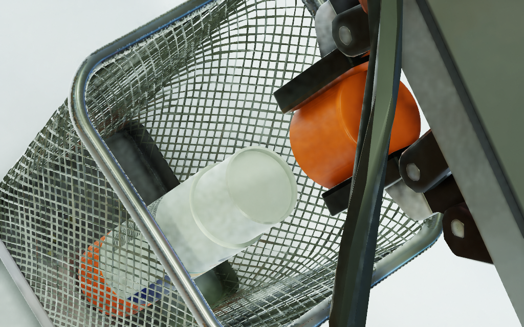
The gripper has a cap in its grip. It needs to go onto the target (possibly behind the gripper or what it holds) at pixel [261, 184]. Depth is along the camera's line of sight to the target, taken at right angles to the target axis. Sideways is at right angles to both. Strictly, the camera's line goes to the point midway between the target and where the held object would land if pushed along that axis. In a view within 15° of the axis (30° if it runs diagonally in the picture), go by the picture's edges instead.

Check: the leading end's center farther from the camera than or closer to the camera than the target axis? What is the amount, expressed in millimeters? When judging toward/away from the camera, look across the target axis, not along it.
5 mm farther
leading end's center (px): (331, 143)
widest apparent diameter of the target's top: 83 px
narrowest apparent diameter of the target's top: 66 px
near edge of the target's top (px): (232, 203)
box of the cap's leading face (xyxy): [288, 97, 373, 190]
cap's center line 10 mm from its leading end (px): (350, 132)
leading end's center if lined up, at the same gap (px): (317, 149)
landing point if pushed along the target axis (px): (275, 179)
